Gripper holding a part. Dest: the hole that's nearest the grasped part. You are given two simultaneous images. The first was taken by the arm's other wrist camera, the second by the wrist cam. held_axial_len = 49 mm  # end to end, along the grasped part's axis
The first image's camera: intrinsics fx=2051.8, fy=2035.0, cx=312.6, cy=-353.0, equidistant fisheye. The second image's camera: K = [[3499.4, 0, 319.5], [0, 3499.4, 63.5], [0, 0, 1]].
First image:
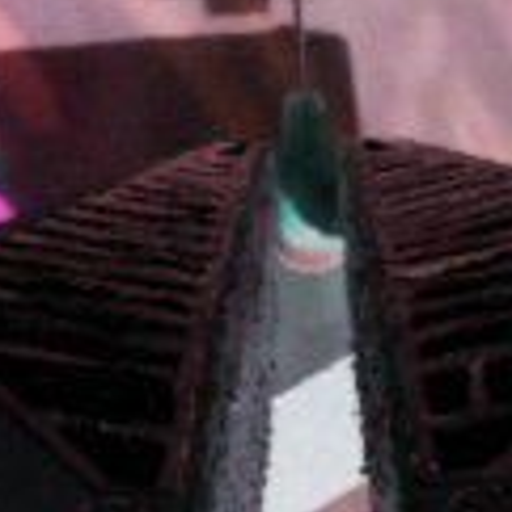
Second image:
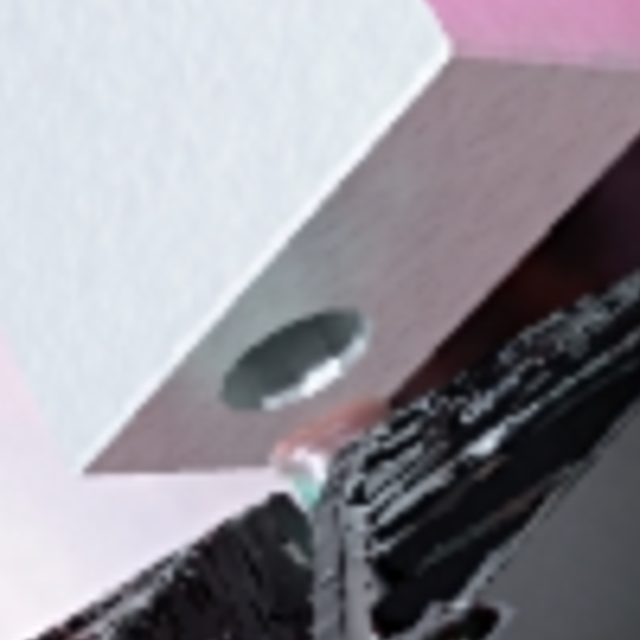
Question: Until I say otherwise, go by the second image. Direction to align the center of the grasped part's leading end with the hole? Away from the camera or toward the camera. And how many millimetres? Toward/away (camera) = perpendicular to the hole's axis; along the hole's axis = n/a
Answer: Toward, 3 mm
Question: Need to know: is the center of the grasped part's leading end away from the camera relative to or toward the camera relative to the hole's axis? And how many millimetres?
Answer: Away, 3 mm
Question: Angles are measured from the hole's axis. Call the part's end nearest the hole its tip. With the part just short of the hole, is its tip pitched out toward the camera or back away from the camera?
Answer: Out toward the camera
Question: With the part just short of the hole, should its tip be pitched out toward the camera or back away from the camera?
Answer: Back away from the camera
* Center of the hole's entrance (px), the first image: (306,285)
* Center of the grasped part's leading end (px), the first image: (313,243)
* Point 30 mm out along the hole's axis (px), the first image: (286,127)
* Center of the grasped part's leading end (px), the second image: (325,429)
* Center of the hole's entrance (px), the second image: (296,361)
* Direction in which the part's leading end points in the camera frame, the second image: [-0.48, -0.82, 0.30]
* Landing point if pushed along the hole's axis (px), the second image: (302,385)
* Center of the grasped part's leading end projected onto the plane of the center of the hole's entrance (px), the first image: (314,257)
